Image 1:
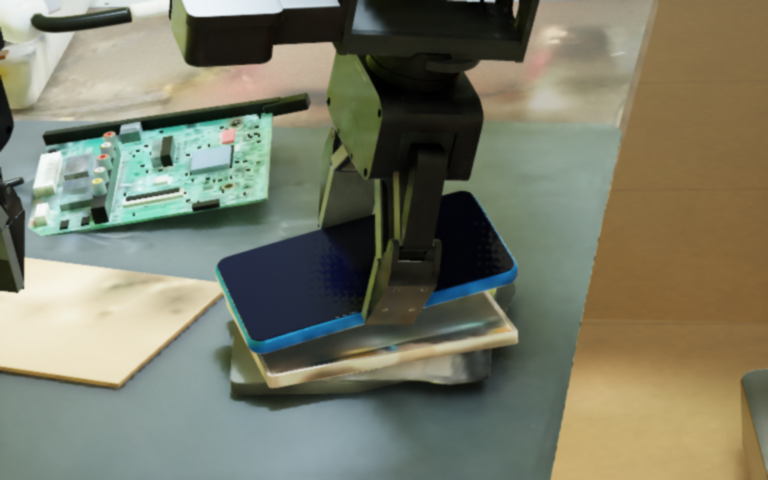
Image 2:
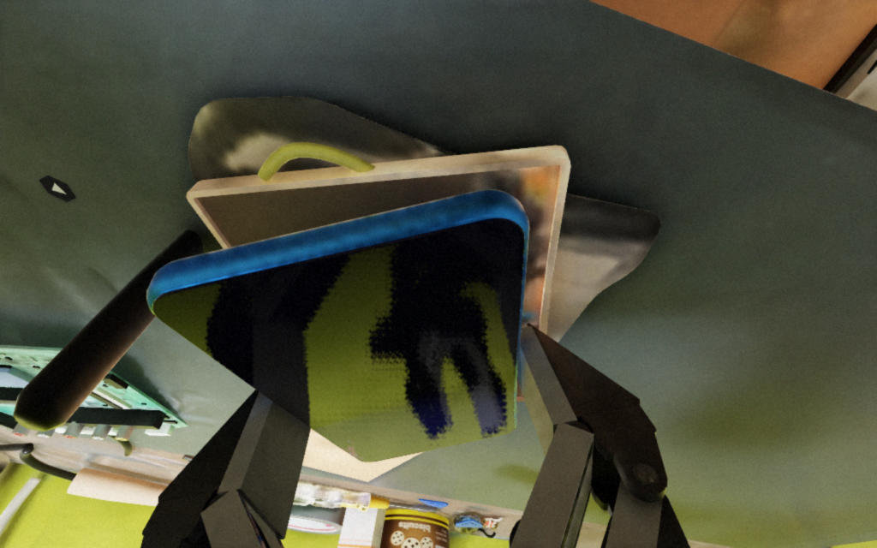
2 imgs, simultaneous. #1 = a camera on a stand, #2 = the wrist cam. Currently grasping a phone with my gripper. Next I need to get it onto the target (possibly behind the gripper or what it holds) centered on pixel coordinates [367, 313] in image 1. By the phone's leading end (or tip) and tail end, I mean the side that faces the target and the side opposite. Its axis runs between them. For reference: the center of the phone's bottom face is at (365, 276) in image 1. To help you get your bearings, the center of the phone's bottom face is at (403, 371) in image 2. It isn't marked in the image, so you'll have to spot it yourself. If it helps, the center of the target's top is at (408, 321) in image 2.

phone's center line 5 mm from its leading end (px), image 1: (364, 269)
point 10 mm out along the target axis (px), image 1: (366, 296)
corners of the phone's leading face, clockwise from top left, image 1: (213, 270), (473, 198), (522, 282), (250, 359)
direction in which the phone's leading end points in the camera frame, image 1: [0.12, 0.79, 0.60]
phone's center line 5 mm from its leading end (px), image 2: (405, 384)
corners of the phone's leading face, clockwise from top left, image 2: (133, 261), (519, 178), (512, 415), (358, 446)
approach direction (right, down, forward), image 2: [0.08, -0.71, 0.70]
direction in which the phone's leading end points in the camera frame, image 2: [-0.15, -0.76, 0.64]
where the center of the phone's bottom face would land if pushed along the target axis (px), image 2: (412, 320)
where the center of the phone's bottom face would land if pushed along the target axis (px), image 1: (368, 315)
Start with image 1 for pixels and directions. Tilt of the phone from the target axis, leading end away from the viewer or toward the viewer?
away
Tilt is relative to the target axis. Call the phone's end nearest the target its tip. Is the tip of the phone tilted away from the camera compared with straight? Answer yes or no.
yes
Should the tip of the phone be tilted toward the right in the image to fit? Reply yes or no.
no
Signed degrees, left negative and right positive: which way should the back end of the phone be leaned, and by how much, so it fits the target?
+3°
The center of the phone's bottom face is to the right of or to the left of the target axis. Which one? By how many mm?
right, 0.5 mm
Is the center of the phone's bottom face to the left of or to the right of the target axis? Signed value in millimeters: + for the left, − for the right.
-0.5
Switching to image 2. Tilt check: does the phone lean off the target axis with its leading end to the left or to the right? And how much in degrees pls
left, 14 deg
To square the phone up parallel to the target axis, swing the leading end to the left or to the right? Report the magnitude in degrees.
right, 14 deg
